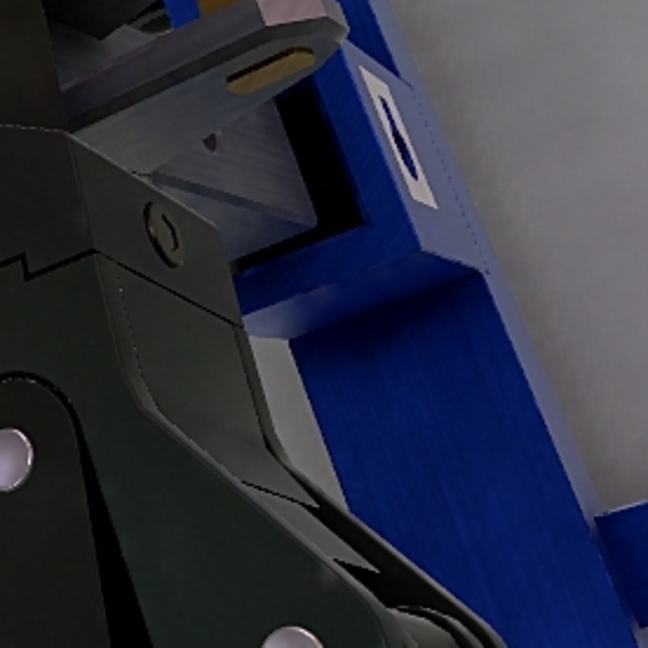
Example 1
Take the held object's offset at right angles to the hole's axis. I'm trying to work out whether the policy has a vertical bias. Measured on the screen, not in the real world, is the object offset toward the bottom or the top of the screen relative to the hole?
Bottom
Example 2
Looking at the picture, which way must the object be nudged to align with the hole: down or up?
Up
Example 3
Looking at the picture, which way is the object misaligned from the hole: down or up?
Down
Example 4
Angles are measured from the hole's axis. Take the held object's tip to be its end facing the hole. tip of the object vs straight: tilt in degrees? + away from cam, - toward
-4°
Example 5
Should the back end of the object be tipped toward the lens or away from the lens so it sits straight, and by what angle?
Toward the lens, 4°
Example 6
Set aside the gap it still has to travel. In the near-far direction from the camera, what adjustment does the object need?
Move it nearer the camera.
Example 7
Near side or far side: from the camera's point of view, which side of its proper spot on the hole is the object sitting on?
Far side
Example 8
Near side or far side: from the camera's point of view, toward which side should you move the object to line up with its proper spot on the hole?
Near side
